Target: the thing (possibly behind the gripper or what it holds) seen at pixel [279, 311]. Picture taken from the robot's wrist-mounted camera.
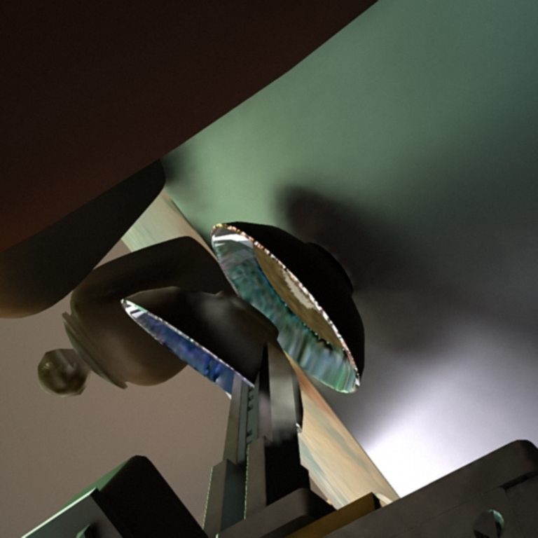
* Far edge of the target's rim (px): (261, 324)
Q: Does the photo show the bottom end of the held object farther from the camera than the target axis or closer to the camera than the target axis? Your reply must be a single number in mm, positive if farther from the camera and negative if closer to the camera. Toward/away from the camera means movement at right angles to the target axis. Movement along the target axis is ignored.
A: 4
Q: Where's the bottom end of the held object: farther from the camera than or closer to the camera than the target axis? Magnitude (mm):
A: Farther, 4 mm
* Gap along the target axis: 9 mm
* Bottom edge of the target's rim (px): (346, 390)
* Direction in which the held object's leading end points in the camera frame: [0.56, -0.77, 0.30]
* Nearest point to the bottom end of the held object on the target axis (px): (262, 326)
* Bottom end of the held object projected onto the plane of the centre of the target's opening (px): (265, 299)
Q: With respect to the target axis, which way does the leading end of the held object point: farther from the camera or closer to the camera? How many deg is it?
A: 0°
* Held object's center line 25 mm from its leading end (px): (212, 364)
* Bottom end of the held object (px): (249, 313)
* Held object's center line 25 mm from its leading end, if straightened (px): (200, 353)
